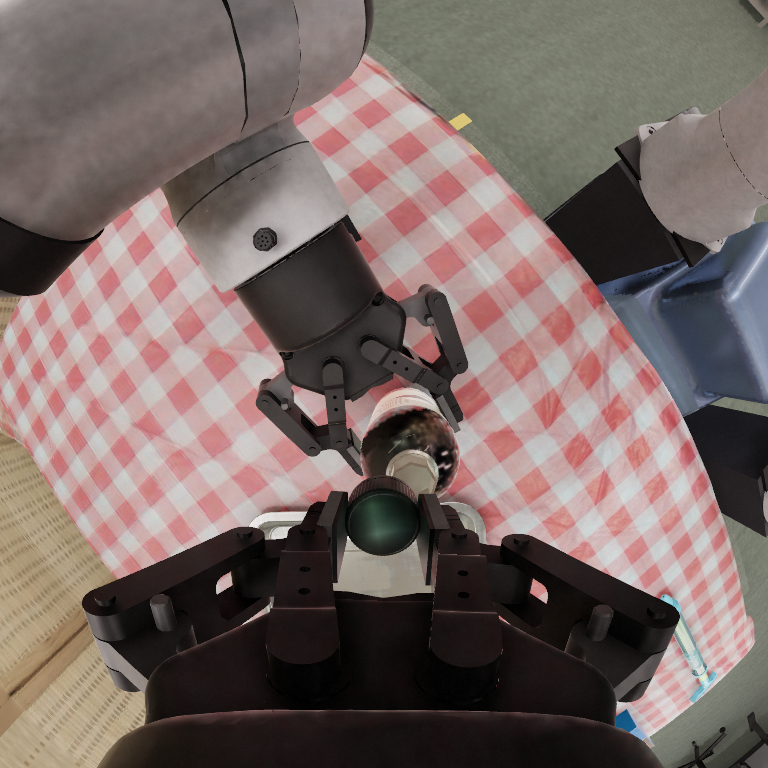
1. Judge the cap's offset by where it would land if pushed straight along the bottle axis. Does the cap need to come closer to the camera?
No.

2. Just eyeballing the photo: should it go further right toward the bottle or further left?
It should go further right.

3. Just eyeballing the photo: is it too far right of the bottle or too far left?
It's too far left.

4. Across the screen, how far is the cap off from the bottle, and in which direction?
14.2 mm to the left
